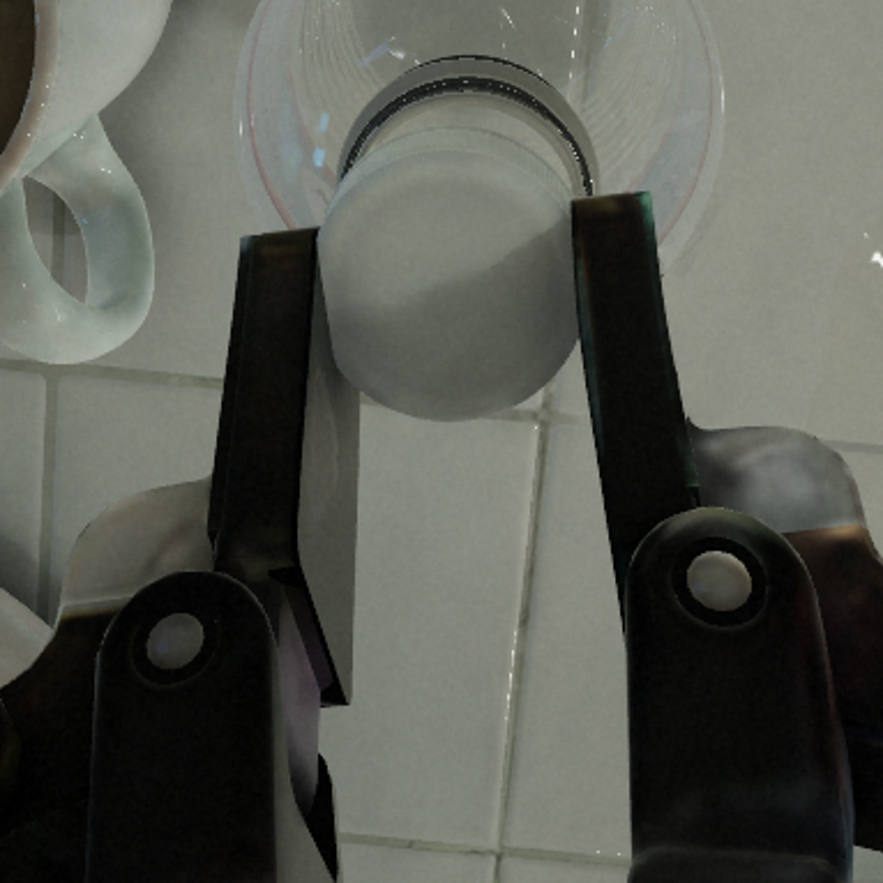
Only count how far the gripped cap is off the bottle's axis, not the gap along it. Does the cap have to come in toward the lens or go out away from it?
in
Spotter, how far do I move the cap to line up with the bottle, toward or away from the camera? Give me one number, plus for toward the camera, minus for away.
+3.1 mm
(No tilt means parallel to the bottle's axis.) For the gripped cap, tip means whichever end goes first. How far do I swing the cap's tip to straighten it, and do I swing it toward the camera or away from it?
2°, toward the camera
